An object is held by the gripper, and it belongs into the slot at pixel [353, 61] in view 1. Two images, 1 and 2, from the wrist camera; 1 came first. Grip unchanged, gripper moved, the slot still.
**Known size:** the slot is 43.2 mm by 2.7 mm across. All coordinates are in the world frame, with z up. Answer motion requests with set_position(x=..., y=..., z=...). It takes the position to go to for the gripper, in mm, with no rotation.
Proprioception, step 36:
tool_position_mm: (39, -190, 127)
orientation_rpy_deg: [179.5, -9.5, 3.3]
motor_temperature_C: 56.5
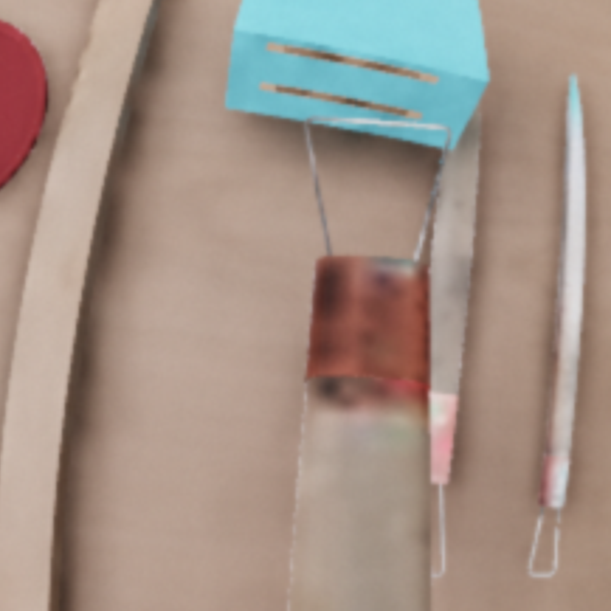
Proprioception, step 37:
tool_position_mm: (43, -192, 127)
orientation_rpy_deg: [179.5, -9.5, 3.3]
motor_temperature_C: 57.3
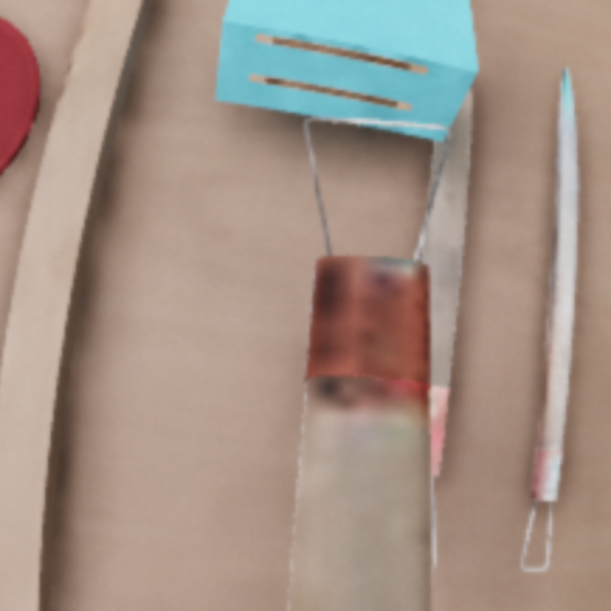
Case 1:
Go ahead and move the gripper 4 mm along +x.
set_position(x=47, y=-192, z=127)
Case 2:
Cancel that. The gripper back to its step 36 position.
set_position(x=39, y=-190, z=127)
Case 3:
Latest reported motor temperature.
57.3 C
